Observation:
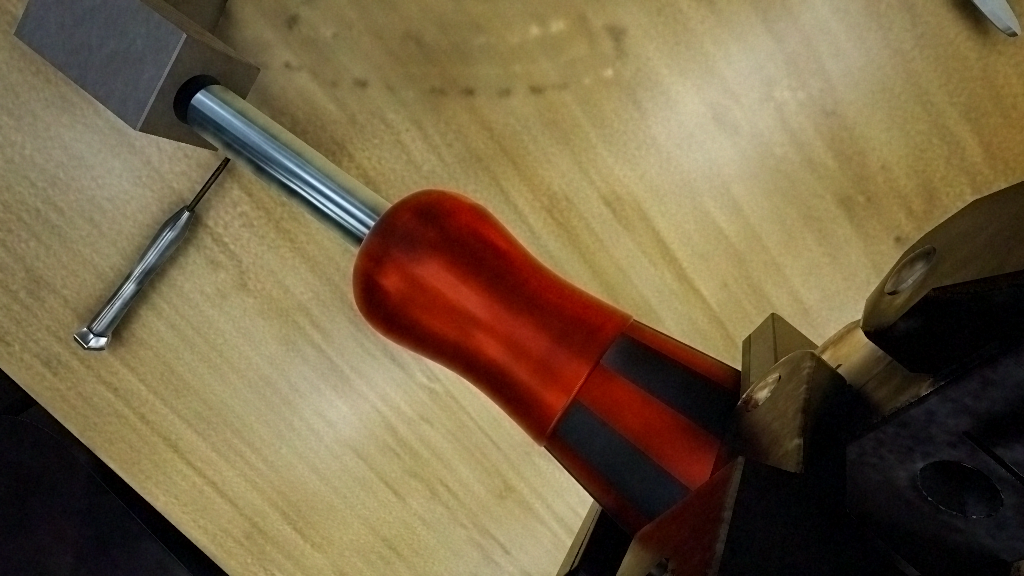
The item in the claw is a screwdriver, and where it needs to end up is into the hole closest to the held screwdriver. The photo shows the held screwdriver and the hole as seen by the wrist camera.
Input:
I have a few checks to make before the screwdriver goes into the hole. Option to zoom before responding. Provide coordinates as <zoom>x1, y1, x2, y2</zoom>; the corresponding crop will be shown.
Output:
<zoom>110, 0, 360, 250</zoom>
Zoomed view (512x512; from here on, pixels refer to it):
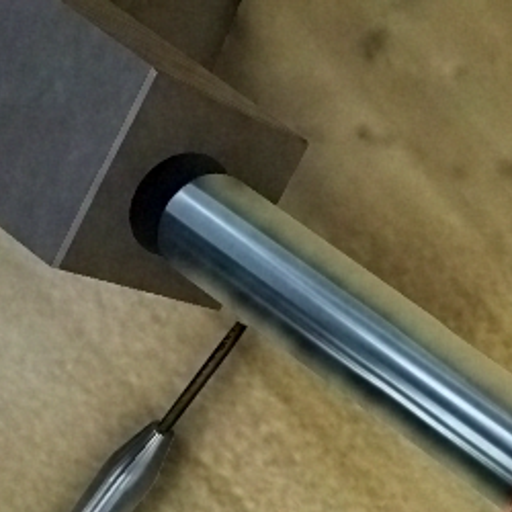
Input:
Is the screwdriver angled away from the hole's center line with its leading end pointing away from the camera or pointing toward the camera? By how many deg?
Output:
Away, 0.8°
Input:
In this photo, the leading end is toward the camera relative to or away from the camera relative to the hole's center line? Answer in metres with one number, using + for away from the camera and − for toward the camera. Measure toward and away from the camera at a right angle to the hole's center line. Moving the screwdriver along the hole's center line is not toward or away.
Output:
-0.002
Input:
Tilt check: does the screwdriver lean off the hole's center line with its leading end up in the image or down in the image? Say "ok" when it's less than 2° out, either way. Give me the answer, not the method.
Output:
ok
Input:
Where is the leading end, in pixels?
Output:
(204, 222)
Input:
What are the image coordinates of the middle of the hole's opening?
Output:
(182, 205)
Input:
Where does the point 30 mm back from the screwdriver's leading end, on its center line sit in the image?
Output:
(425, 382)
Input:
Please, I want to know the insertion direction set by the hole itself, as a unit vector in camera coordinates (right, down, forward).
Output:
[-0.79, -0.57, 0.21]
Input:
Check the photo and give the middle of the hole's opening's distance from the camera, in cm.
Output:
14.7 cm
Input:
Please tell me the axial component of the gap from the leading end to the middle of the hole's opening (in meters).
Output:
0.005 m
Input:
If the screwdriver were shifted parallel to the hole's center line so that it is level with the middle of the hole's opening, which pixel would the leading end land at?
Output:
(168, 195)
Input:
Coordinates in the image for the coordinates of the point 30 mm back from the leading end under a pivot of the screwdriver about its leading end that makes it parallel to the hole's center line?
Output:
(425, 387)
